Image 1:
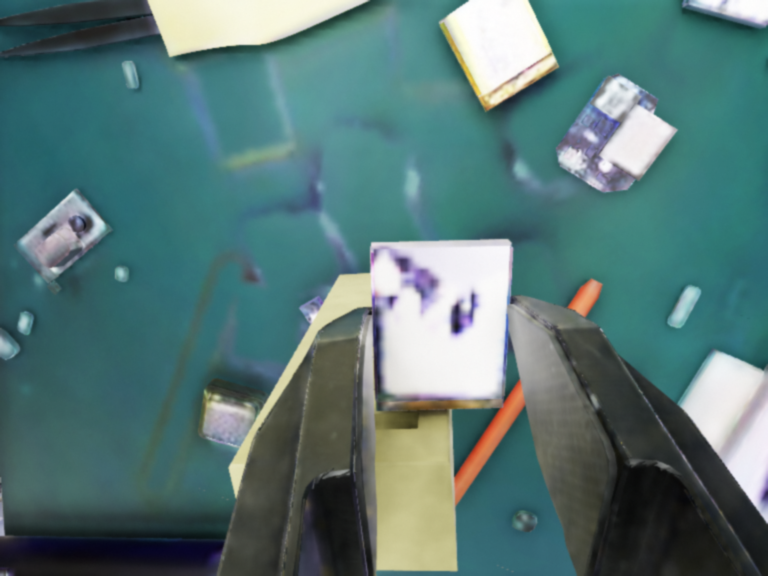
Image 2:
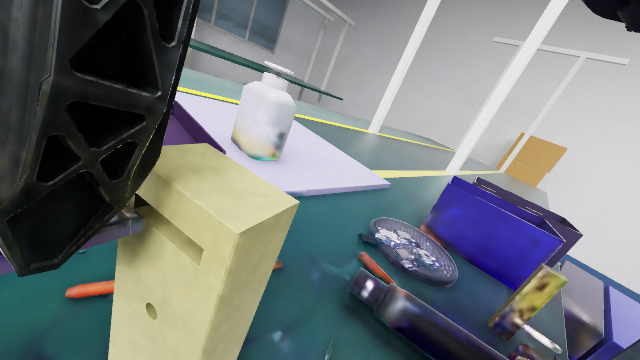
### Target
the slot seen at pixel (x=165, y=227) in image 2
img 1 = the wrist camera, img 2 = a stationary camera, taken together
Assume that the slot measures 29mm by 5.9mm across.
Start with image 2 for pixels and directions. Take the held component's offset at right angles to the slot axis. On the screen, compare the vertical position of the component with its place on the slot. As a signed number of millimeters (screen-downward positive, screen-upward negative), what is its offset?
-10 mm
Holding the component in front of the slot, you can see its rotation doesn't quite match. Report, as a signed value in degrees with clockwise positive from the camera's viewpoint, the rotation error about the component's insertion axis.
-7 degrees
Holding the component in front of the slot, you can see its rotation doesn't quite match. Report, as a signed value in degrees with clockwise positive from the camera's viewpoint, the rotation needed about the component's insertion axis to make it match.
+7 degrees
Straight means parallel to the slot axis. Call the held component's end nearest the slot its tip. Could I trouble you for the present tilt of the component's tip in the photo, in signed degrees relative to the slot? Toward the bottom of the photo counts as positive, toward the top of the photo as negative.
+2°
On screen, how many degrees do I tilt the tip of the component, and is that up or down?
2°, up
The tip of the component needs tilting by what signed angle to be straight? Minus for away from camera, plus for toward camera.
-4°
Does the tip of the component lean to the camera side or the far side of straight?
It leans to the camera side, by 4°.
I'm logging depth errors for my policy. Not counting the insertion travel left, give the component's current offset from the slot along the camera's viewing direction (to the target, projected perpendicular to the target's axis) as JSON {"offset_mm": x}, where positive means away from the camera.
{"offset_mm": 16}
